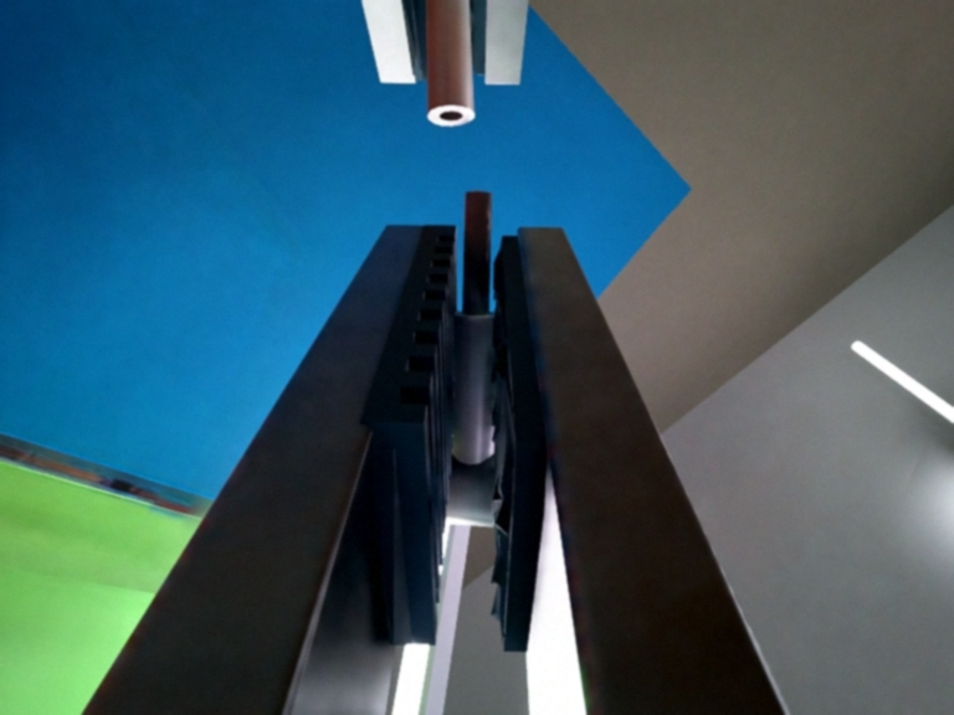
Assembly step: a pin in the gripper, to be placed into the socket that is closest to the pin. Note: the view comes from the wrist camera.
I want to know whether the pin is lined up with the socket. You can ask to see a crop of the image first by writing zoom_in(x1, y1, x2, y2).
zoom_in(240, 0, 800, 560)
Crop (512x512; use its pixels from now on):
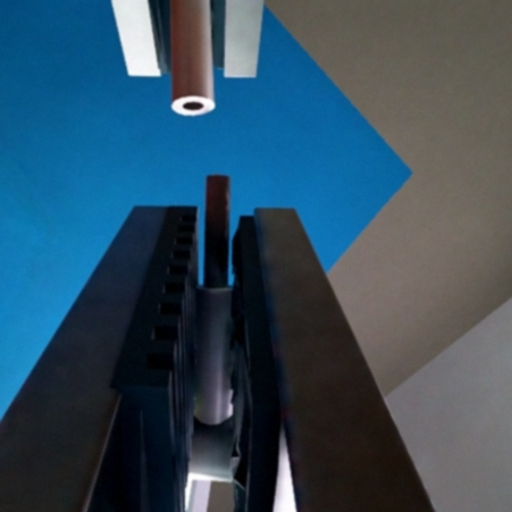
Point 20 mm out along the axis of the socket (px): (190, 236)
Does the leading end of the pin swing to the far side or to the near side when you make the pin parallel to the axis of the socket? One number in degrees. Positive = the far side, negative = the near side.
+13
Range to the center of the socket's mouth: 8.2 cm
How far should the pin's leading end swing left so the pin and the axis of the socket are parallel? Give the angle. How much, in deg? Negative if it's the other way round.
0
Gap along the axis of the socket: 13.8 mm
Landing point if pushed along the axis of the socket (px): (220, 69)
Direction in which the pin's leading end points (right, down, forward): [0.02, -0.98, -0.21]
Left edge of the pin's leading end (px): (205, 173)
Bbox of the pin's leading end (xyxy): [205, 172, 230, 175]
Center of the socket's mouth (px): (193, 105)
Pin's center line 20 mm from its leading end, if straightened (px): (215, 327)
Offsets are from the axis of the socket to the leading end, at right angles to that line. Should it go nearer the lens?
No
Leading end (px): (218, 173)
